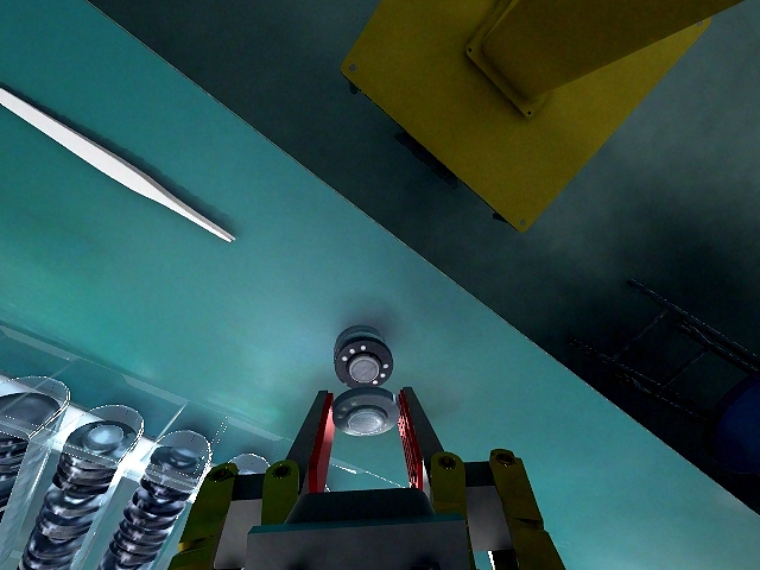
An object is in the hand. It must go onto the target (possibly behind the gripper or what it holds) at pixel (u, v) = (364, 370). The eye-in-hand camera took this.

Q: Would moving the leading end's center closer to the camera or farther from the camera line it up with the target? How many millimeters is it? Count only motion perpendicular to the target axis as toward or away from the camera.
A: 6.8 mm closer

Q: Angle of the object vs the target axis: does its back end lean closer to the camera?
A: No

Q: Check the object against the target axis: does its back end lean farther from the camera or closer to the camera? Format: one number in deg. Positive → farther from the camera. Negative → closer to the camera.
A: 14

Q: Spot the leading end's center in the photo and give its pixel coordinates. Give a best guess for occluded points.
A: [366, 407]

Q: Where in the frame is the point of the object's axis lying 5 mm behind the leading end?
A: [366, 416]

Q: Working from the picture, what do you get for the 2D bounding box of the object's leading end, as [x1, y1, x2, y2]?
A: [331, 385, 399, 427]

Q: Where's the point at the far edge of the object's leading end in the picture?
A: [366, 427]

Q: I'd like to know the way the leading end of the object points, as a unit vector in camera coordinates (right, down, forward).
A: [-0.07, -0.54, 0.84]

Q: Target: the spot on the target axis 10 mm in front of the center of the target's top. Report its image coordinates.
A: [364, 381]

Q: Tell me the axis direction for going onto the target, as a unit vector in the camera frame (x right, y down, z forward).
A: [-0.07, -0.33, 0.94]

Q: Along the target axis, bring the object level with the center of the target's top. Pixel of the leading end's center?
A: [365, 380]
